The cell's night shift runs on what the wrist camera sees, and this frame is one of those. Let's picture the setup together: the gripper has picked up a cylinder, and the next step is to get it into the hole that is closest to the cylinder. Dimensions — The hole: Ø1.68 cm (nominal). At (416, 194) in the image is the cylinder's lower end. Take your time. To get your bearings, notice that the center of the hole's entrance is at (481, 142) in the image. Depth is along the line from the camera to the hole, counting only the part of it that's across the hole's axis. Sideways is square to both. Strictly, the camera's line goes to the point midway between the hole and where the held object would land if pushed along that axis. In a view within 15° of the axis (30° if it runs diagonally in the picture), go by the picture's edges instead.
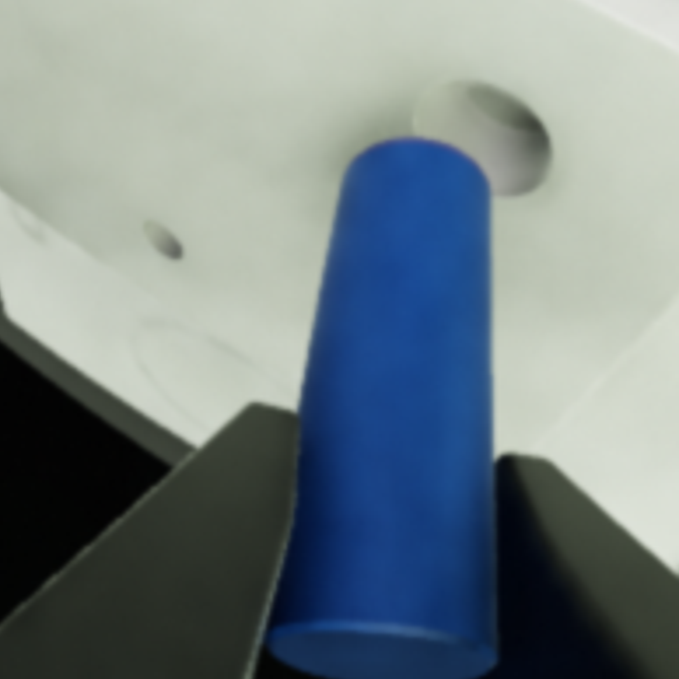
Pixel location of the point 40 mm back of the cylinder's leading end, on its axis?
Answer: (386, 550)
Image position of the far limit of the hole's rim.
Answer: (454, 184)
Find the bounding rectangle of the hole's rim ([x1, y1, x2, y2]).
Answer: [415, 82, 551, 197]
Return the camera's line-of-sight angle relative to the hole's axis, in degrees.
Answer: 44 degrees
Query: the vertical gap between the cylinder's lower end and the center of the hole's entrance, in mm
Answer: 11.3 mm
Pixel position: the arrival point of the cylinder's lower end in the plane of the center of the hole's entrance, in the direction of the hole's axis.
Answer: (455, 131)
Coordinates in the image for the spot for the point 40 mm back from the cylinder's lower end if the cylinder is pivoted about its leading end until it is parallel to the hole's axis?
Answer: (218, 515)
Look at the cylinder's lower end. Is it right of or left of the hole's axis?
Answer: left
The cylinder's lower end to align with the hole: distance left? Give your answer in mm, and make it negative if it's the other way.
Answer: -3.2
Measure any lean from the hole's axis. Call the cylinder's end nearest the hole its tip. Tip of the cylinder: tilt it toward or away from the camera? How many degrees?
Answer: Toward, 10°
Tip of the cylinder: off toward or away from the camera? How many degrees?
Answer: Away, 10°
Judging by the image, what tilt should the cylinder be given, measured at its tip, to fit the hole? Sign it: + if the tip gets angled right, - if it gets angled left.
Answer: 17°
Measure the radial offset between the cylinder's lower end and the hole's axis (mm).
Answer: 3.3 mm
